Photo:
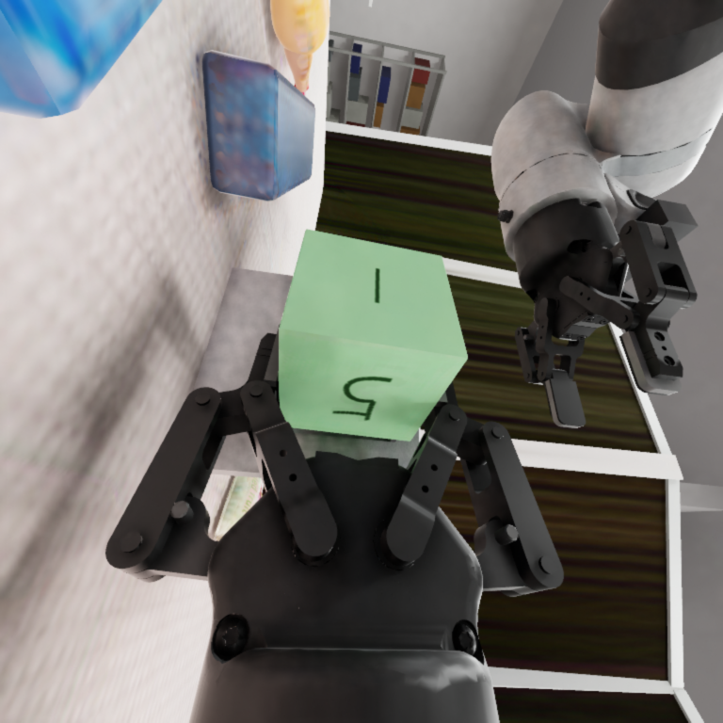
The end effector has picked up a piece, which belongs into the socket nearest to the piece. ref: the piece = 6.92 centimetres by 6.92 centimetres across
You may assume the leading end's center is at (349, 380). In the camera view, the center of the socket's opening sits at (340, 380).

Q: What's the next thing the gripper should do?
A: Swing the piece's back end 14 degrees closer to the camera, pivoting on its leading end. Move the piece 4.9 mm left and 4.0 mm farther from the camera. Then push it straight in.

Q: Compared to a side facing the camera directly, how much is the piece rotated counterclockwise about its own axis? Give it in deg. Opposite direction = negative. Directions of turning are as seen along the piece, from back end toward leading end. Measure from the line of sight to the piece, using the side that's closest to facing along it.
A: 10
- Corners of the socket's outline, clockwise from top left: (292, 325), (397, 338), (395, 442), (272, 430)
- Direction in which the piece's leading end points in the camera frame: [-0.20, 0.63, 0.75]
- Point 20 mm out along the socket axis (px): (343, 366)
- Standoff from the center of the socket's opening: 10.7 mm
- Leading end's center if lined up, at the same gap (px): (342, 372)
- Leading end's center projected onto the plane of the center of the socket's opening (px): (347, 387)
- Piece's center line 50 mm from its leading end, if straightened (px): (360, 336)
